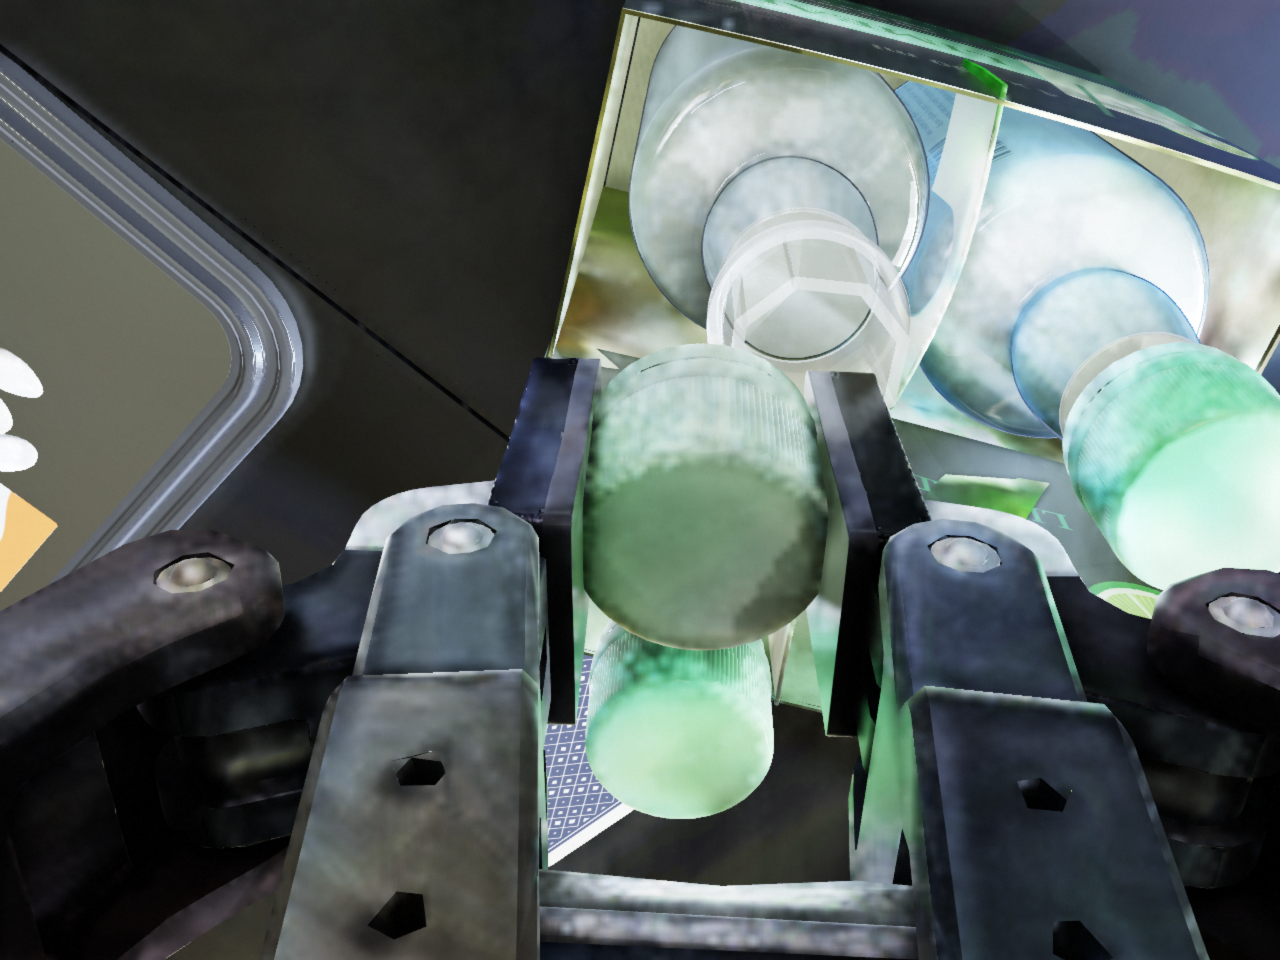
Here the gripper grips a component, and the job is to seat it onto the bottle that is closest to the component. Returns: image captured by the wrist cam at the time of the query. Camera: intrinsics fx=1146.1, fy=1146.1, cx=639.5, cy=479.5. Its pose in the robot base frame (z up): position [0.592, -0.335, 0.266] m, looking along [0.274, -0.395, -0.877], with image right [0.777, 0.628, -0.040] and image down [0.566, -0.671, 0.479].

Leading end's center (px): [700, 444]
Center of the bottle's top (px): [816, 363]
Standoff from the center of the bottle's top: 6.9 mm
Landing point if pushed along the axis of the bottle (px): [699, 417]
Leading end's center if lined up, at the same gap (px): [822, 388]

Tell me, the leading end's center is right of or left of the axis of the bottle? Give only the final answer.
Left

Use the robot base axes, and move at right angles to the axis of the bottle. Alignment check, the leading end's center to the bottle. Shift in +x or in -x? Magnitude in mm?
5.6 mm +x

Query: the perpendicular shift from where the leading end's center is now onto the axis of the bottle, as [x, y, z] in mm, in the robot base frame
[5.6, 13.4, 0.0]

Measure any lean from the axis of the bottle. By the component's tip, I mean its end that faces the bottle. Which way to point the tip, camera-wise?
Away from the camera.

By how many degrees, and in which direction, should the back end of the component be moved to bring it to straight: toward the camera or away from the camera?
5°, toward the camera

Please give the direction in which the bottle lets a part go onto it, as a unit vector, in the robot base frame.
[0.00, 0.00, -1.00]

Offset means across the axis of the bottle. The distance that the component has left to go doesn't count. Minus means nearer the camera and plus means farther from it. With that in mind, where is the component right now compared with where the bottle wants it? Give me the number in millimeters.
+4.9 mm
